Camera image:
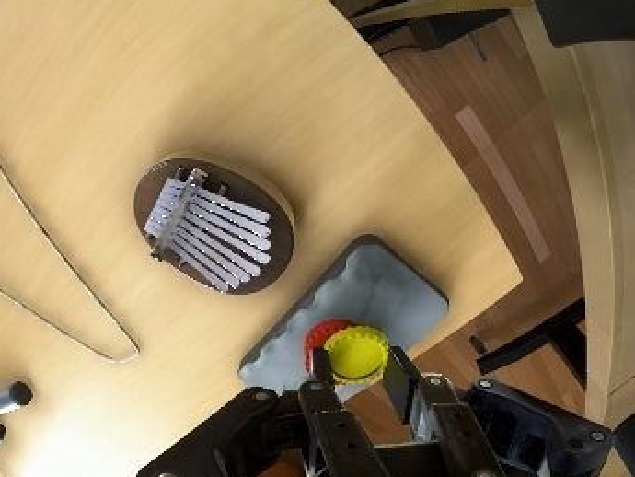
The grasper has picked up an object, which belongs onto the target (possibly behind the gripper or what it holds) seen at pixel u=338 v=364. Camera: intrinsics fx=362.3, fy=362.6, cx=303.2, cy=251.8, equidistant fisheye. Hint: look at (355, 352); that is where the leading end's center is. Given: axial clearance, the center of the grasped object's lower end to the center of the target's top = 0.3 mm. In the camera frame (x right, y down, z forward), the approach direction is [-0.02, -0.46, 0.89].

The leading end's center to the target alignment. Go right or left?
Left
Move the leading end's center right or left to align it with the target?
Left
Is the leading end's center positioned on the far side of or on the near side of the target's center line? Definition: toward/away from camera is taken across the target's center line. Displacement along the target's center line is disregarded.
Near side
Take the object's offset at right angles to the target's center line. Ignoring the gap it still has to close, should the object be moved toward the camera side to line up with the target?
No
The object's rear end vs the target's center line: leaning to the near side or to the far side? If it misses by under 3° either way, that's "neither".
neither
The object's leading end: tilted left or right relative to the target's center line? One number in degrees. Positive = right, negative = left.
-1
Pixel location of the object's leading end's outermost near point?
(351, 325)
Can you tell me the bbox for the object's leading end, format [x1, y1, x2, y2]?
[321, 325, 389, 375]
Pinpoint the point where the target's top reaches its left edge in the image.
(305, 369)
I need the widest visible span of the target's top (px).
67
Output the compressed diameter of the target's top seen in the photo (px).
46
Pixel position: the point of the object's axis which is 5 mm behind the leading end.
(356, 359)
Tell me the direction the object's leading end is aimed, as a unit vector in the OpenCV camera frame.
[-0.02, -0.45, 0.89]
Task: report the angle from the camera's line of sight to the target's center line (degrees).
45
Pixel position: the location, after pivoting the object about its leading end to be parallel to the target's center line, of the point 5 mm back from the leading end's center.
(356, 359)
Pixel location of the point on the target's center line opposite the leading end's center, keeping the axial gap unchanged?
(338, 364)
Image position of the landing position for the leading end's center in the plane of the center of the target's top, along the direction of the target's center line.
(355, 351)
